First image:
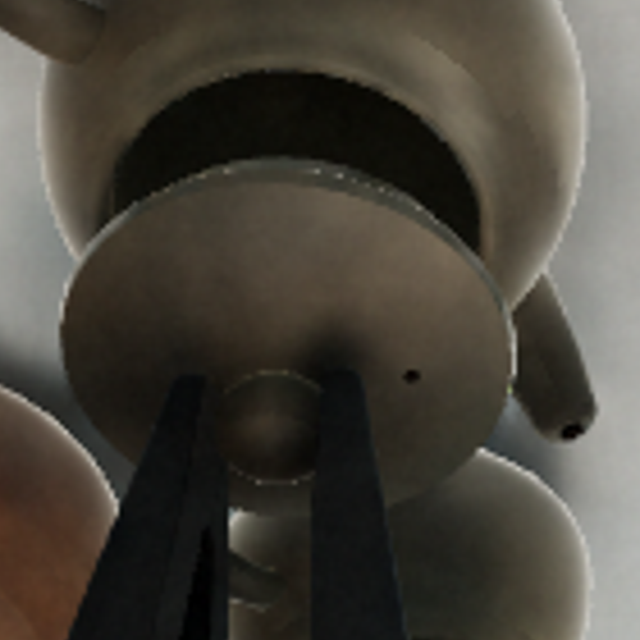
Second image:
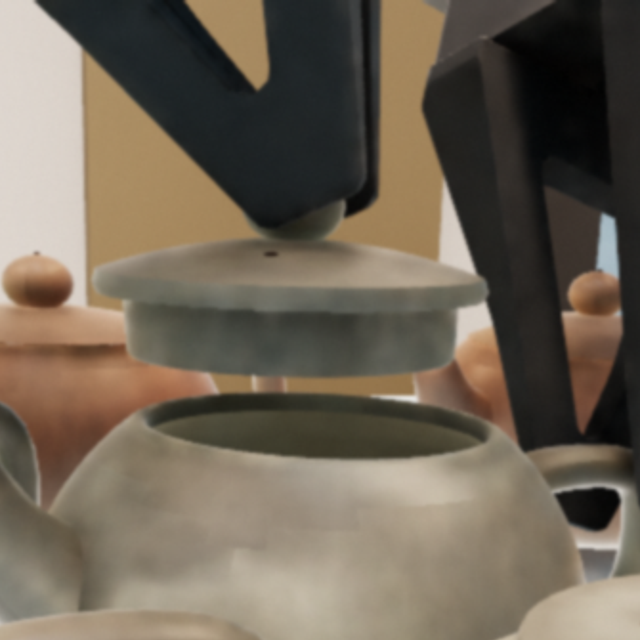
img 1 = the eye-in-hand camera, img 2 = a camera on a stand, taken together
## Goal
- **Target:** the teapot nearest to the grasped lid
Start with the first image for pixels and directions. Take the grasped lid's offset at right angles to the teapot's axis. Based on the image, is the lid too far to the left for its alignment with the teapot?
No
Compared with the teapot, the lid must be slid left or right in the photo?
Left
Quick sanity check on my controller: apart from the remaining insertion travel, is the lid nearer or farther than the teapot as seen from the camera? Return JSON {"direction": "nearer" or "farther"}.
{"direction": "farther"}
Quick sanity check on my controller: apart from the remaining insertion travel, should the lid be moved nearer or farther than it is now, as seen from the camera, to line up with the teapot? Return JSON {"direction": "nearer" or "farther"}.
{"direction": "nearer"}
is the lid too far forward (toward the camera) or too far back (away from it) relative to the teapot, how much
too far back, 4 mm
